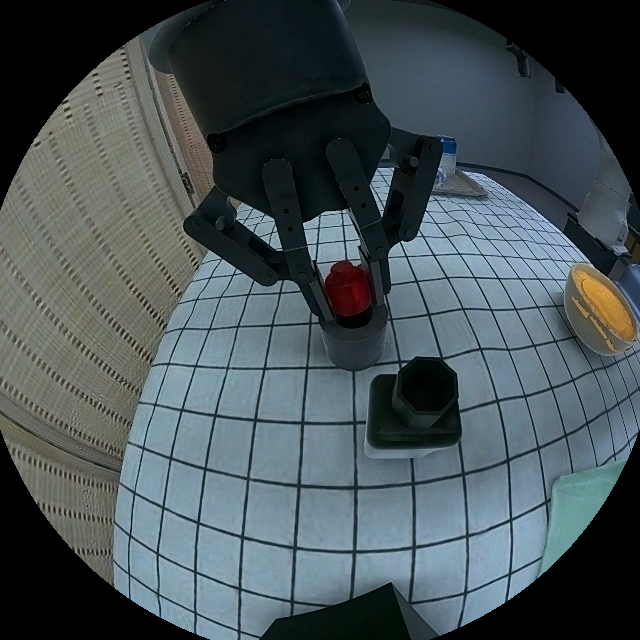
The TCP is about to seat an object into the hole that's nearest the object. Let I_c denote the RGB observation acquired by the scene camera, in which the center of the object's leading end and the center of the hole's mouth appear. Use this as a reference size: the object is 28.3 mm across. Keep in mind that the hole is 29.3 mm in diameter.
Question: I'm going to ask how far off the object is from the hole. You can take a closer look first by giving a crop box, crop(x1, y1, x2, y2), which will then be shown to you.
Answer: crop(290, 250, 410, 370)
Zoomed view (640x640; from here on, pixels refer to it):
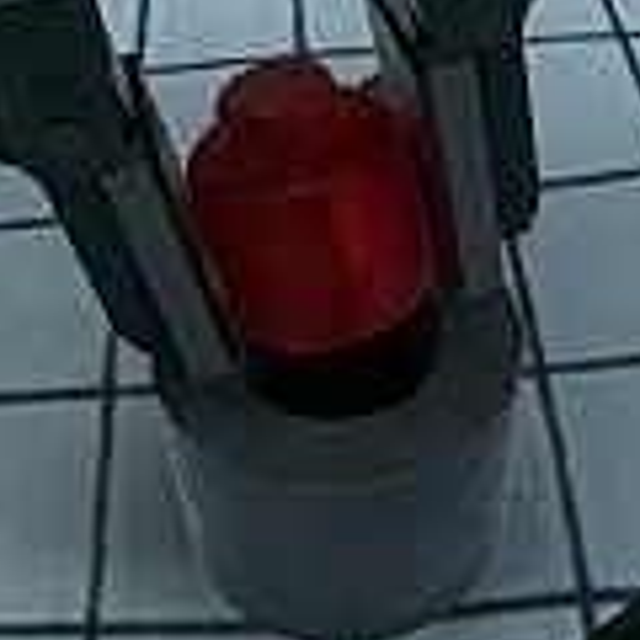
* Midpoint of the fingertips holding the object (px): (322, 251)
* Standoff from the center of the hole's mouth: 7.6 mm
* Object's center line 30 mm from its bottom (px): (271, 86)
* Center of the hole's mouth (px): (336, 333)
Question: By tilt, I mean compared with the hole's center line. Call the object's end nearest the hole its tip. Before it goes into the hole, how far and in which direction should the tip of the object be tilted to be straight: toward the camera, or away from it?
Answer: 8° away from the camera
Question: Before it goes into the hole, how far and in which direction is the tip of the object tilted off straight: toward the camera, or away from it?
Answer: 8° toward the camera
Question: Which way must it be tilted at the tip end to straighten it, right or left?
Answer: left
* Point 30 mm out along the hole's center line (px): (323, 164)
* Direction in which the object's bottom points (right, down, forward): [0.31, 0.72, 0.62]
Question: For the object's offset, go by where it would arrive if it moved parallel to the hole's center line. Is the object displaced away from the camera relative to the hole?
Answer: Yes
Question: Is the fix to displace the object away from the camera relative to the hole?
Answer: No
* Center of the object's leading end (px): (330, 280)
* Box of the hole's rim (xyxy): [228, 257, 444, 419]
